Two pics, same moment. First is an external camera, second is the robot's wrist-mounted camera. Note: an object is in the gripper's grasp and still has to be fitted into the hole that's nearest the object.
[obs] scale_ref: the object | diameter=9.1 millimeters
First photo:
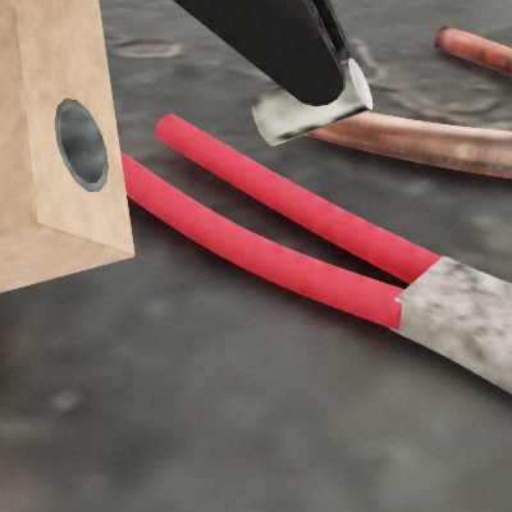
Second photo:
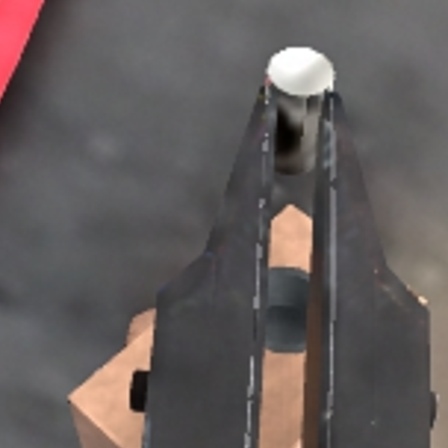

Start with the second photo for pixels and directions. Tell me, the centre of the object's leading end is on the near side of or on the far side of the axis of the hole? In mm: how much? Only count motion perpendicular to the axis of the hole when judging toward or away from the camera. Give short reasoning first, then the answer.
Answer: The second photo: leading end at (290, 151), hole at (286, 308)
The first photo: leading end at (264, 121), hole at (82, 145)
Let g be the gap along the axis, d the offset away from the second photo's camera, and s the offset to the right in the second photo
s ≈ -2.5 mm
In the second photo it looks 23.5 mm out along the axis: 0.54 g + 0.84 d + 0.01 s = 23.5
In the first photo it looks 31.1 mm out along the axis: 0.89 g + 0.09 d - 0.45 s = 31.1
Solving: g = 33.0 mm, d = 6.8 mm
So: 6.8 mm to the far side
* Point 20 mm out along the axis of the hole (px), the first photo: (178, 112)
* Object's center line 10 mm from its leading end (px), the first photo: (317, 100)
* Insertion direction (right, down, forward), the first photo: [-0.84, 0.30, 0.45]
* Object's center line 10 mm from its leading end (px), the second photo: (296, 108)
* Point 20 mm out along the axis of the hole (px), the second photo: (295, 241)
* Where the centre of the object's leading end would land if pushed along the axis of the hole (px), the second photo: (276, 275)
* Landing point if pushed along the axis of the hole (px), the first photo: (101, 173)
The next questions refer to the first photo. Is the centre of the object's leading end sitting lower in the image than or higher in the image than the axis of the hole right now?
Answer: Lower
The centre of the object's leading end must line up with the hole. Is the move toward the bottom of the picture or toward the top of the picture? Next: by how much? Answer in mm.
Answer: 6.2 mm up
